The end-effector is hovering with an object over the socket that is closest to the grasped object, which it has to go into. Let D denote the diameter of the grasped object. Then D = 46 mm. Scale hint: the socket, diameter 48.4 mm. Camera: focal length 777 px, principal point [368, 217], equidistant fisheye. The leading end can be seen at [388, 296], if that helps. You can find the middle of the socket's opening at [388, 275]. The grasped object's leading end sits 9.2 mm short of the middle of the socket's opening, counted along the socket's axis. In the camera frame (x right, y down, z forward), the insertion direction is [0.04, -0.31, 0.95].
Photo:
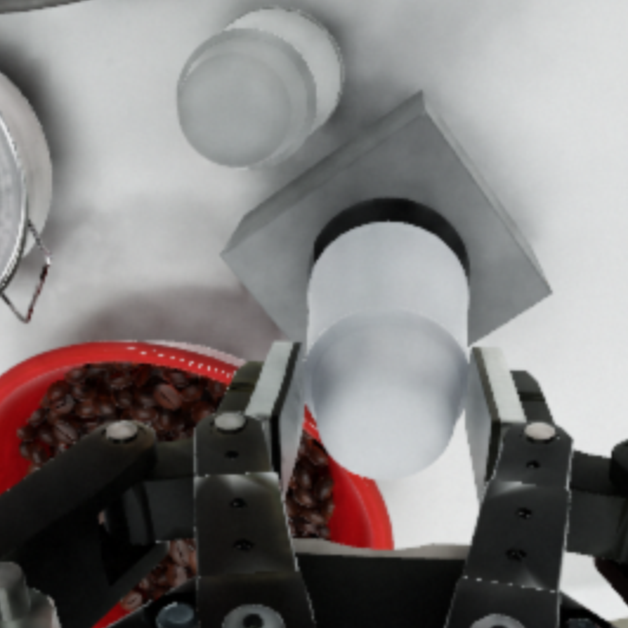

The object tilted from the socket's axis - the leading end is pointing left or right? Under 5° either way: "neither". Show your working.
Leading end at [388, 296]
50 mm back along its center line: [386, 384]
If it were straight, that would be at [385, 384]
The difference has a component of 1.8 px right
At about 4.37 px/mm, that's 1.8 / 4.37 = 0.4 mm
Its rear end leans asin(0.4 / 50) = 0° that way
Final answer: neither

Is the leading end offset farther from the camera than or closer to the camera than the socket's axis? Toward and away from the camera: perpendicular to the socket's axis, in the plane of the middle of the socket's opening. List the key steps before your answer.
Leading end at [388, 296], socket at [388, 275]
Gap along the axis ≈ 9.2 mm
Pushed straight in, it lands at [388, 284]
Its miss has a component of 8.9 px farther from the camera
Scale that way ≈ 3.1 px/mm
Offset = 8.9 / 3.1 = 2.9 mm
Final answer: Farther

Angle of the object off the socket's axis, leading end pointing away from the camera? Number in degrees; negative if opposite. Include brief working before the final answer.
Leading end at [388, 296]
50 mm back along its center line: [386, 384]
If it were straight, that would be at [385, 384]
The difference has a component of 0.3 px farther from the camera
At about 3.75 px/mm, that's 0.3 / 3.75 = 0.1 mm
Its rear end leans asin(0.1 / 50) = 0° that way
Final answer: 0

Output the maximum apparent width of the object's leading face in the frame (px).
159 px

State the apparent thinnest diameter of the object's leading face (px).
145 px

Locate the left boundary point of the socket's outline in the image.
[307, 272]

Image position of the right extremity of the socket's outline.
[470, 277]

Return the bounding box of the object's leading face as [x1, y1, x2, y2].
[308, 221, 467, 366]

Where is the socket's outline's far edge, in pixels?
[386, 347]
